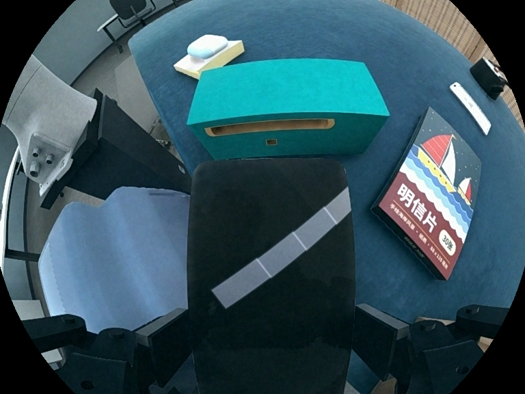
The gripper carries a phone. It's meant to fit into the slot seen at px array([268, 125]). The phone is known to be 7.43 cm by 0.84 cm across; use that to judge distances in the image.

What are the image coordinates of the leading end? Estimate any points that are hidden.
(269, 160)

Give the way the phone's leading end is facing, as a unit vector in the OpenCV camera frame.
[-0.01, -0.96, 0.28]

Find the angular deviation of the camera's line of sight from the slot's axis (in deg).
53°

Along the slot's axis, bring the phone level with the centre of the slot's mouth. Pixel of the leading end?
(268, 110)

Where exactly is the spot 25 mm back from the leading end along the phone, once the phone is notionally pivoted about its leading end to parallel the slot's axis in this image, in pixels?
(270, 212)

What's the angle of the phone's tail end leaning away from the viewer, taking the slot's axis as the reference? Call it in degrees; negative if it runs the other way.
-1

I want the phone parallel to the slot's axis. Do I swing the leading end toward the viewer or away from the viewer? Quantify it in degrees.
toward, 1°

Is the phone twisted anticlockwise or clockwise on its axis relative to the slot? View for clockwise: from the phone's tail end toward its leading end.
clockwise

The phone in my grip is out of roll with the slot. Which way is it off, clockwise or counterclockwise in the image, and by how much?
Clockwise, by 6°.

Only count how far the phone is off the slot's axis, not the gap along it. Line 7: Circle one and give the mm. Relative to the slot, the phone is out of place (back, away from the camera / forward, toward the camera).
Forward, toward the camera, 15 mm

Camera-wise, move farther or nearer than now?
Farther

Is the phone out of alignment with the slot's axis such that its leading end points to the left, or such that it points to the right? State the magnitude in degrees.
0°

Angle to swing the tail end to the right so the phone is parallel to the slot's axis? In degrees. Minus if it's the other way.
0
